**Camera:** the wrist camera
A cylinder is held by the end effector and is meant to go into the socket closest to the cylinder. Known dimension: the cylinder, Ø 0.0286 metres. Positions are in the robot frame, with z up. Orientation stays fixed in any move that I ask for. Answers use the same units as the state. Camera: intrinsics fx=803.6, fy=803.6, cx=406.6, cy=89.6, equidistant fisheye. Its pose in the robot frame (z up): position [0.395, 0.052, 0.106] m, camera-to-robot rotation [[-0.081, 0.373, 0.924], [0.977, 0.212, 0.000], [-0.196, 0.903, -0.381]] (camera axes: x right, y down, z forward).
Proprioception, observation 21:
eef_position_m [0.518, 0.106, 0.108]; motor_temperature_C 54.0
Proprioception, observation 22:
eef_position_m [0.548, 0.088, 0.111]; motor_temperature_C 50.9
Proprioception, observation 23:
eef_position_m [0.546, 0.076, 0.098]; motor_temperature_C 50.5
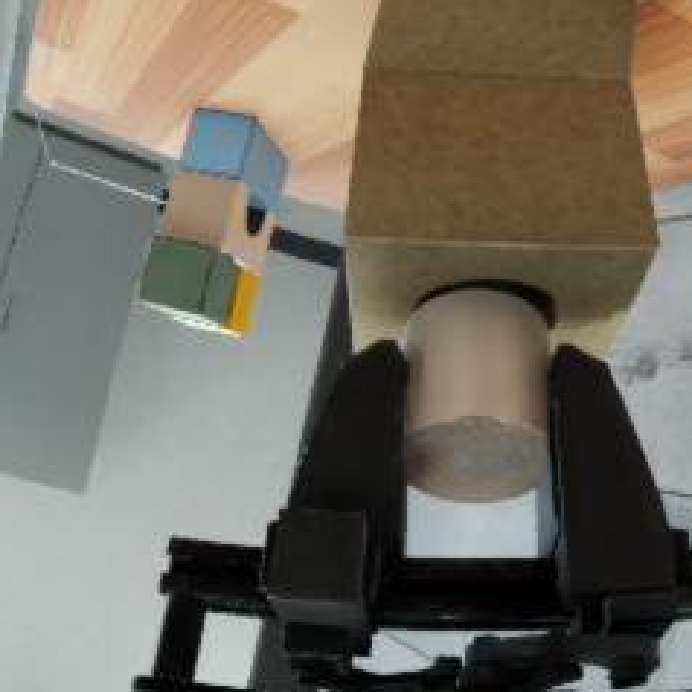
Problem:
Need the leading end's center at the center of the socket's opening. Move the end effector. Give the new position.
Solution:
[0.545, 0.077, 0.094]
